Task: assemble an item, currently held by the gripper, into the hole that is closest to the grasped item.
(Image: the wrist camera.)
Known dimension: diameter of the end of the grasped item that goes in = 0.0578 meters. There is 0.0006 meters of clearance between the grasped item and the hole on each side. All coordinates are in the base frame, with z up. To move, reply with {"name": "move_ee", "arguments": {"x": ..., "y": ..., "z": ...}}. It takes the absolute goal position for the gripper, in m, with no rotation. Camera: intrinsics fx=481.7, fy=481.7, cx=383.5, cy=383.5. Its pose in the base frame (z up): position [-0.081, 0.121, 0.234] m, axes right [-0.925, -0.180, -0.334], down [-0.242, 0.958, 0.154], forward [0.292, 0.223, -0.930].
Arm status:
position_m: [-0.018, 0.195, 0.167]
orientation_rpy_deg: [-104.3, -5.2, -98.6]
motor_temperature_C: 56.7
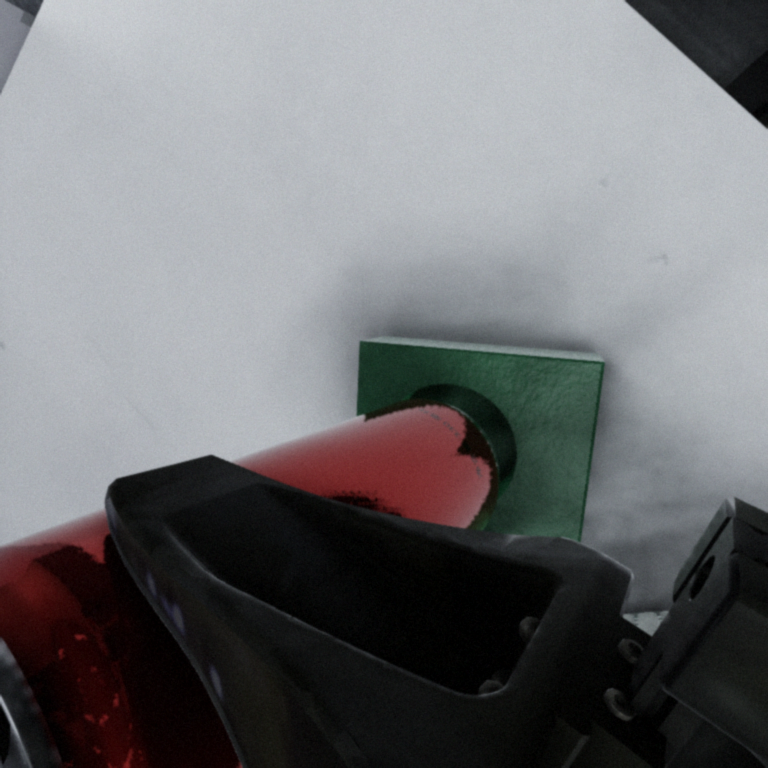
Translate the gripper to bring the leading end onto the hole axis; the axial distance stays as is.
{"name": "move_ee", "arguments": {"x": -0.018, "y": 0.195, "z": 0.167}}
